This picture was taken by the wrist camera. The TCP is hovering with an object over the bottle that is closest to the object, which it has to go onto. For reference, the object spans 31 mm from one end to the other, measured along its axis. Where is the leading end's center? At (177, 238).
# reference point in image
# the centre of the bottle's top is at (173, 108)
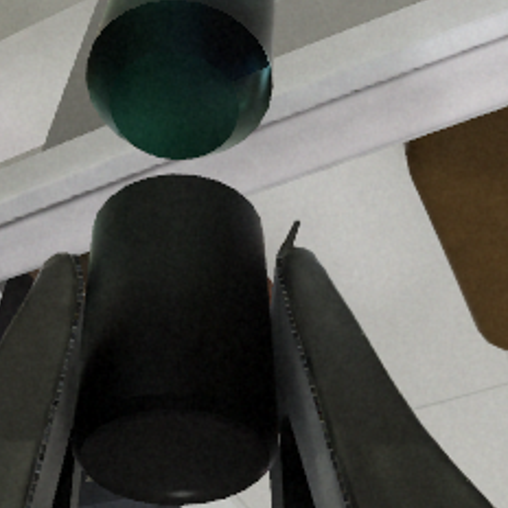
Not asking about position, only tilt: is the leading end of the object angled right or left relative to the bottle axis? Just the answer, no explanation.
left

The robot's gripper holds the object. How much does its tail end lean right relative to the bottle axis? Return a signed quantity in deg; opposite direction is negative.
+6

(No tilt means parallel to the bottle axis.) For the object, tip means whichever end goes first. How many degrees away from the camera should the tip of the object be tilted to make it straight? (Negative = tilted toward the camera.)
3°

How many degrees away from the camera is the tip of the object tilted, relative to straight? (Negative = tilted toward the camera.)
-3°
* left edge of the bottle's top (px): (104, 96)
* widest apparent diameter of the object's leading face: 172 px
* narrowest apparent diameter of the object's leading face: 121 px
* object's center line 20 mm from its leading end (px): (176, 370)
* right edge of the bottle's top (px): (242, 120)
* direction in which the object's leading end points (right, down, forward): [0.03, -0.68, 0.73]
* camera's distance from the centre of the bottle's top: 13.4 cm
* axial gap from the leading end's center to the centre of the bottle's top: 27.6 mm
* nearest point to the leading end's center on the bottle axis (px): (149, 233)
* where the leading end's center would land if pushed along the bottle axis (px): (197, 111)
